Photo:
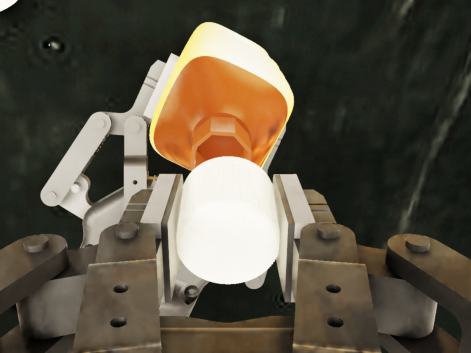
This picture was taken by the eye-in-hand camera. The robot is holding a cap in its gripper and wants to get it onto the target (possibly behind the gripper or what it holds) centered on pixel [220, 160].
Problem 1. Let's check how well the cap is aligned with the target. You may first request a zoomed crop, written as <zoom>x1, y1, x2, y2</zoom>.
<zoom>150, 140, 330, 320</zoom>
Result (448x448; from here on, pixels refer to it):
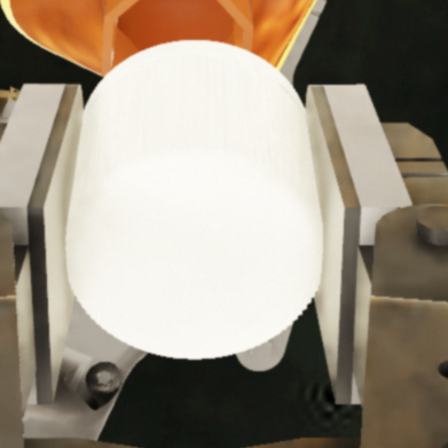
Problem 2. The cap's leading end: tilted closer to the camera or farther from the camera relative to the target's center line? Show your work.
If it were straight, the cap would be seen about 23° from end-on
It's seen about 32° from end-on
Its tail end leans 32 - 23 = 9° farther from the camera, so its leading end points closer to the camera
Final answer: closer
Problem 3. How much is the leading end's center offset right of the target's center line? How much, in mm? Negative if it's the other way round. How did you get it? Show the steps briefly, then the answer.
Leading end at (194, 141), target at (176, 51)
Gap along the axis ≈ 28.3 mm
Pushed straight on, it lands at (192, 65)
Its miss has a component of 16.0 px right
Scale that way ≈ 6.81 px/mm
Offset = 16.0 / 6.81 = 2.3 mm
Final answer: +2.3
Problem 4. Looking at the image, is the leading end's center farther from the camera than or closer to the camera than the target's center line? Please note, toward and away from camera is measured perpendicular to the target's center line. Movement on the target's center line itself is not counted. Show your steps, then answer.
Leading end at (194, 141), target at (176, 51)
Gap along the axis ≈ 28.3 mm
Pushed straight on, it lands at (192, 65)
Its miss has a component of 14.5 px farther from the camera
Scale that way ≈ 6.42 px/mm
Offset = 14.5 / 6.42 = 2.3 mm
Final answer: farther
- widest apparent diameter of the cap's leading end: 229 px
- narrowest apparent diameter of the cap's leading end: 194 px
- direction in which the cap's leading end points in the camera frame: [-0.02, -0.50, 0.87]
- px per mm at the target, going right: 6.8
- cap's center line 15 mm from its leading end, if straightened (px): (195, 192)
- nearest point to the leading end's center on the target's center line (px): (175, 124)
